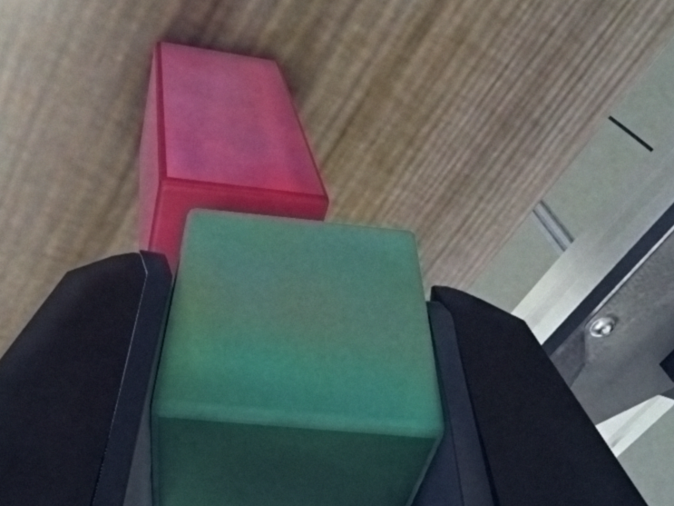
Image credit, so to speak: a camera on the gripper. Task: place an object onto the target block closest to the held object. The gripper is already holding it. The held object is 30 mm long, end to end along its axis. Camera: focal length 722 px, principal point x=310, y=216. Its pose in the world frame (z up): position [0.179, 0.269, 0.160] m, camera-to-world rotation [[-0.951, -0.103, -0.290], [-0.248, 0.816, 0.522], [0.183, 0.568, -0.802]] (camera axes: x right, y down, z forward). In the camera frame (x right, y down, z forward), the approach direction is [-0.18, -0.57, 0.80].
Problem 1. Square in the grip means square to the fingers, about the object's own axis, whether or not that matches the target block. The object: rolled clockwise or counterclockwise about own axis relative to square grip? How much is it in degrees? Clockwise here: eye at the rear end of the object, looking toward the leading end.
0°
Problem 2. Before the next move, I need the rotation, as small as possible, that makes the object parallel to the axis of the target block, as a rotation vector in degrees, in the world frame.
[9, -9, 0]
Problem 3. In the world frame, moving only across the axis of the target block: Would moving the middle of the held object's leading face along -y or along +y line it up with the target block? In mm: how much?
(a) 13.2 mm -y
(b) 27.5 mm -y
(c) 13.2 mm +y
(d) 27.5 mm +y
c
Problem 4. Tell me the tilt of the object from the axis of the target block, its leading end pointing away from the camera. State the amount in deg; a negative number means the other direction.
-5
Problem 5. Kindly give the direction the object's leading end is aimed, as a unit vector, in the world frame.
[-0.15, -0.15, -0.98]
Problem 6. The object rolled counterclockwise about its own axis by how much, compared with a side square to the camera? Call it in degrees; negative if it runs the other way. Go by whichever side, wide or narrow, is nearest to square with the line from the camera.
-5
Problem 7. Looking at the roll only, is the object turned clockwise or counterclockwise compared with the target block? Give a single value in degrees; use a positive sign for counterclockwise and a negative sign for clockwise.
7
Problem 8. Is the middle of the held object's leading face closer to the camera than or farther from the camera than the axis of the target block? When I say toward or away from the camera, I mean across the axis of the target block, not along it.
closer
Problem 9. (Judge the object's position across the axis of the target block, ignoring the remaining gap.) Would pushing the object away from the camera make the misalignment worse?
No
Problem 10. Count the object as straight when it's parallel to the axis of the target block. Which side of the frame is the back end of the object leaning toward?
Left
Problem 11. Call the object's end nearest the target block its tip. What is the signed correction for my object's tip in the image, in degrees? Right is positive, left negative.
-11°
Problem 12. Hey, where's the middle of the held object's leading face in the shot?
x=290, y=293
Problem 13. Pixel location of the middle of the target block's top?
x=232, y=261
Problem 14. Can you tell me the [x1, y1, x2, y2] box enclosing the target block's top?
[136, 180, 333, 327]
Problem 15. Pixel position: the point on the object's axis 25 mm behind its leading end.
x=285, y=455
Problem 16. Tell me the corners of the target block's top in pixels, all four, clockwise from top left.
x=159, y=180, x=333, y=200, x=292, y=327, x=136, y=318
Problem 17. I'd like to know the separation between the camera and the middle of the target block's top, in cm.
12.7 cm
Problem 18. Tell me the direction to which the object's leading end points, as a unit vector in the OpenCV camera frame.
[0.00, -0.66, 0.75]
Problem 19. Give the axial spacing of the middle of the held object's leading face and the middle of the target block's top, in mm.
23.5 mm
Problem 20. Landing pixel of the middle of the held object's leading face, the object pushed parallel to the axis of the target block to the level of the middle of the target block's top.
x=268, y=200
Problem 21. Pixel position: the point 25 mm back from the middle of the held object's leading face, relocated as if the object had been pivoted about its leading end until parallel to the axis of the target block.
x=326, y=438
